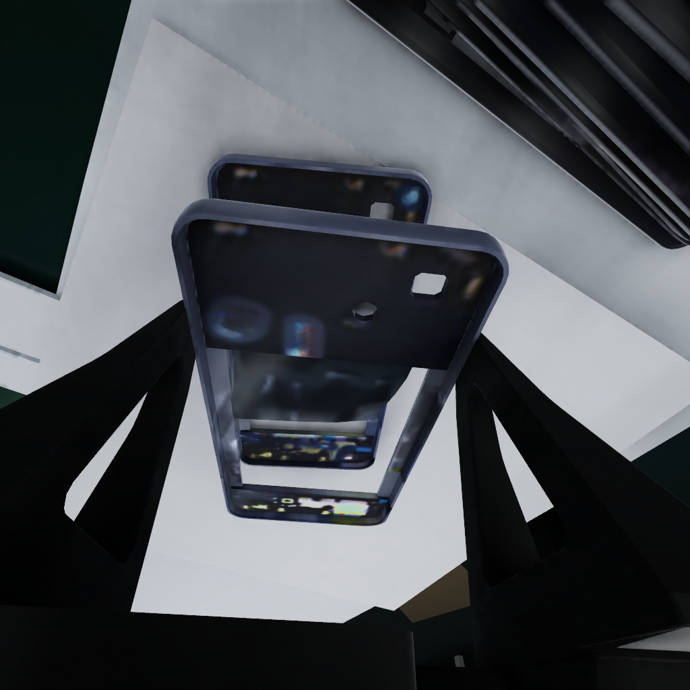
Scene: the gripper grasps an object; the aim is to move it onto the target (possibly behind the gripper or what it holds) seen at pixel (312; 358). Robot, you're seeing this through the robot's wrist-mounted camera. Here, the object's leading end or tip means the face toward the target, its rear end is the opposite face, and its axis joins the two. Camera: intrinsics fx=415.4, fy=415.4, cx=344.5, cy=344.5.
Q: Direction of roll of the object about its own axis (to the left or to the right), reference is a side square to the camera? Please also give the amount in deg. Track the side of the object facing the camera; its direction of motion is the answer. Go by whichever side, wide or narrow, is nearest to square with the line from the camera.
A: 2° right
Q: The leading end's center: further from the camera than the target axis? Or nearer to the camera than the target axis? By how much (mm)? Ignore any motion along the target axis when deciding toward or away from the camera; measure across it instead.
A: 5 mm nearer
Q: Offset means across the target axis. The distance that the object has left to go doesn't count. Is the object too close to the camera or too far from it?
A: Too close
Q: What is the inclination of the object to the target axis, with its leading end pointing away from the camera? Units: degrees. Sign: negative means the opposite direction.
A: -8
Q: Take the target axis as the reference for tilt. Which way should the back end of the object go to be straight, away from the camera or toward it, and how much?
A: Toward the camera, 8 degrees.
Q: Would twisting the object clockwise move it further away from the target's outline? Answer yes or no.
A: Yes
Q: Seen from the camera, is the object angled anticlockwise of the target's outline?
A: No
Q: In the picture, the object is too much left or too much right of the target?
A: Too much right
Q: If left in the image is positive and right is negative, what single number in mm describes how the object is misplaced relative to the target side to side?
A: -5 mm
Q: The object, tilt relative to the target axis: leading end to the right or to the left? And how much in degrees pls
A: 1° right
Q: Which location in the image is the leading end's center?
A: (320, 418)
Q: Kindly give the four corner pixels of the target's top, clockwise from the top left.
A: (202, 154), (438, 176), (373, 471), (237, 466)
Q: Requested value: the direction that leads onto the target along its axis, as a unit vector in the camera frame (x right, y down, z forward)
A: [-0.02, -0.62, 0.79]
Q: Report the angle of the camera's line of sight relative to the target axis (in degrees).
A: 40
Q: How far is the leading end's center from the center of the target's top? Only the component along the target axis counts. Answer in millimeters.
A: 40 mm
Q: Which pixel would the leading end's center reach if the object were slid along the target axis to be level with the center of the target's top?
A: (323, 349)
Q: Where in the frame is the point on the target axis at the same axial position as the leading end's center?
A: (307, 427)
